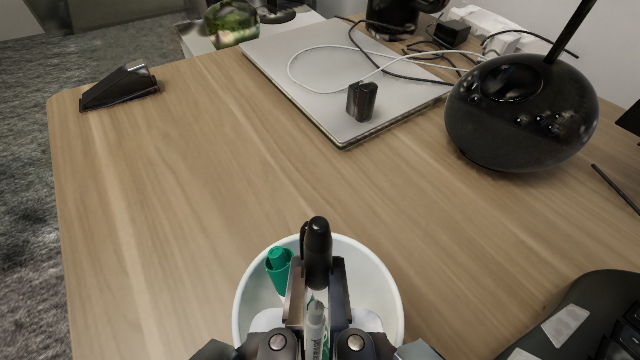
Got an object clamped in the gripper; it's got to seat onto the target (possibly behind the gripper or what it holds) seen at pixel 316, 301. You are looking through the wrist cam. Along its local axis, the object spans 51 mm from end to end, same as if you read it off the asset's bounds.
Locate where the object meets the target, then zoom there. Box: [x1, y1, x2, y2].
[280, 220, 380, 320]
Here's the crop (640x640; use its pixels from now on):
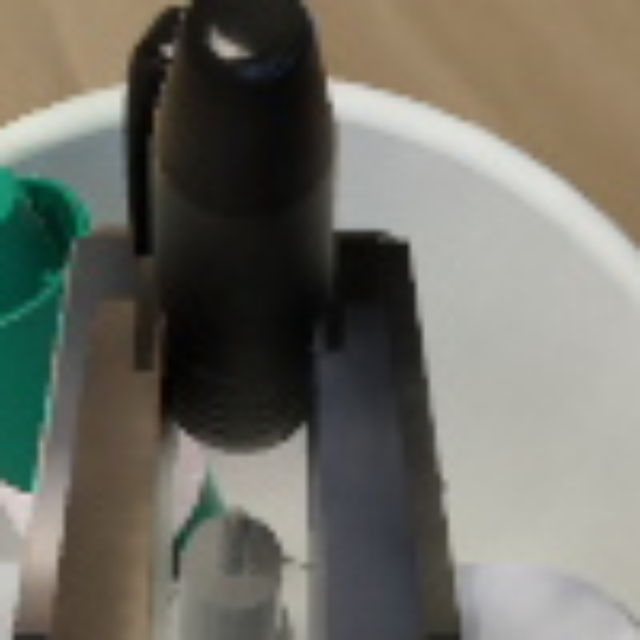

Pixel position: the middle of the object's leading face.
[240, 369]

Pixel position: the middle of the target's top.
[235, 519]

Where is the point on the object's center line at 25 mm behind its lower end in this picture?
[242, 223]

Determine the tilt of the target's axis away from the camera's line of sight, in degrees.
16.1

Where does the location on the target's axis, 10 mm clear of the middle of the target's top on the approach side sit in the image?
[237, 481]

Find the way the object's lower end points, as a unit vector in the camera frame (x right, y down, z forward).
[-0.01, 0.63, 0.77]

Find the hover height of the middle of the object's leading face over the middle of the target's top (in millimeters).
26

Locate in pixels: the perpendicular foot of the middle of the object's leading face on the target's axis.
[240, 412]

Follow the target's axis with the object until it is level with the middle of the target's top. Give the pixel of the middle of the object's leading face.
[235, 480]

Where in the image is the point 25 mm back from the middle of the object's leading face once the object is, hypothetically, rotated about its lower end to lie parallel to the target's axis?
[248, 226]

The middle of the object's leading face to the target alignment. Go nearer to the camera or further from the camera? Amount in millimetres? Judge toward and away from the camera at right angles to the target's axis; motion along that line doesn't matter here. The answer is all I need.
3 mm nearer

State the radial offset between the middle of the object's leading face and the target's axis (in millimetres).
3
